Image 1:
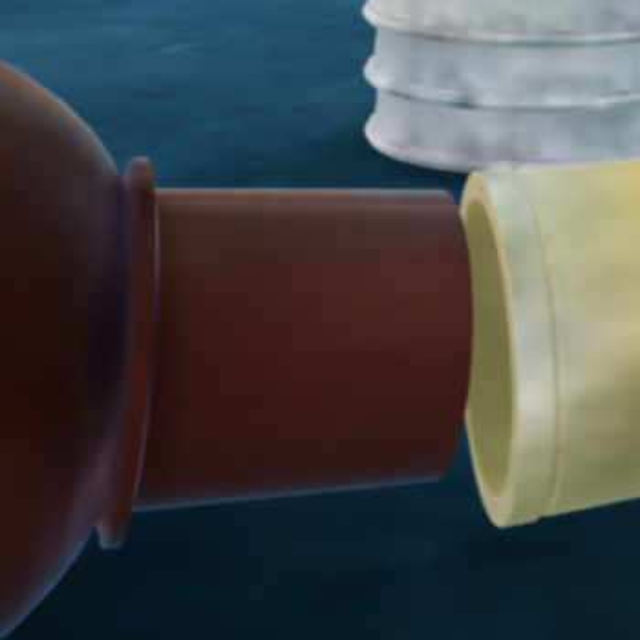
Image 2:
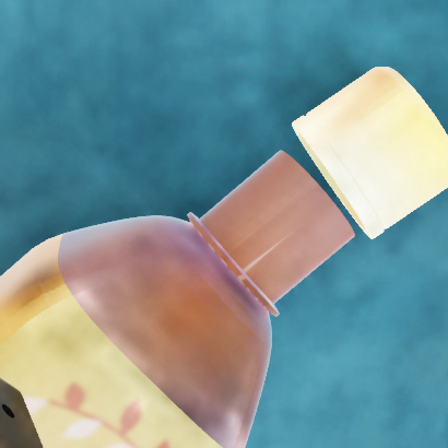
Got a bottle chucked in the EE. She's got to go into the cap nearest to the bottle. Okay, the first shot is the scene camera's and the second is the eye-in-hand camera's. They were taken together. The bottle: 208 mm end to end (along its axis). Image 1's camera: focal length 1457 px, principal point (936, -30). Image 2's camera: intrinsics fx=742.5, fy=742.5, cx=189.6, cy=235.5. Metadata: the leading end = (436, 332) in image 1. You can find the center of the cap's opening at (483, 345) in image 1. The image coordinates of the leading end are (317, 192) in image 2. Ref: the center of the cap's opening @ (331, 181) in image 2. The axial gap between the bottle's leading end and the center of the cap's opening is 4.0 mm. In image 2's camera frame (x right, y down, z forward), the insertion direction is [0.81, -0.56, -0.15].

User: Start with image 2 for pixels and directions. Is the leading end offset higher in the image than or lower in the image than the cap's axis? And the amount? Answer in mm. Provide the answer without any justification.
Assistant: 0.3 mm lower

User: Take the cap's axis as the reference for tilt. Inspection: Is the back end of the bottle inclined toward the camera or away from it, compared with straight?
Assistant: The back end is inclined 5° toward the camera.

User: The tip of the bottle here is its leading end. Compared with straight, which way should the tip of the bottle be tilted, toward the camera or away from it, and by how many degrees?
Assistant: Toward the camera, 5°

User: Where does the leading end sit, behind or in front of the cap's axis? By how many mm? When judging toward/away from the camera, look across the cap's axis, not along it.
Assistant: 1.8 mm in front

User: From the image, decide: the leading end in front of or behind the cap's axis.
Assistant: In front

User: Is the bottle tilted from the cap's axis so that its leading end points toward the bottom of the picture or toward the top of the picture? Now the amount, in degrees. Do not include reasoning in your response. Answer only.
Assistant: 7 degrees up

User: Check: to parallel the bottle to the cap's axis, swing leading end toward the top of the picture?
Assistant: No

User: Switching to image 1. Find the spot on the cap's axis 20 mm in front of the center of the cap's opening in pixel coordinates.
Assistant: (236, 381)

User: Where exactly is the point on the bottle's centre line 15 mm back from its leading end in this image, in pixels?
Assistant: (250, 342)

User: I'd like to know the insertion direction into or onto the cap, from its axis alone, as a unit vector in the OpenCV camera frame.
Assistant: [0.89, -0.03, 0.45]

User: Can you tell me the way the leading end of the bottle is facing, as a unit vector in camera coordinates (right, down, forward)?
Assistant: [0.84, 0.08, 0.54]

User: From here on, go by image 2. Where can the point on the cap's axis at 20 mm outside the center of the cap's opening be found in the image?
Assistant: (256, 232)

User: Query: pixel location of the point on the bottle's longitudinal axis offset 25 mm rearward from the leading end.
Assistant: (231, 267)

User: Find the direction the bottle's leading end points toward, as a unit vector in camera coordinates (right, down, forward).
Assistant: [0.75, -0.66, -0.05]

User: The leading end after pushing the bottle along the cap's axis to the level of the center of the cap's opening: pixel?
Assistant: (332, 182)

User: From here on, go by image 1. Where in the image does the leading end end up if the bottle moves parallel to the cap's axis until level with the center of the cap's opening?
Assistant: (483, 325)
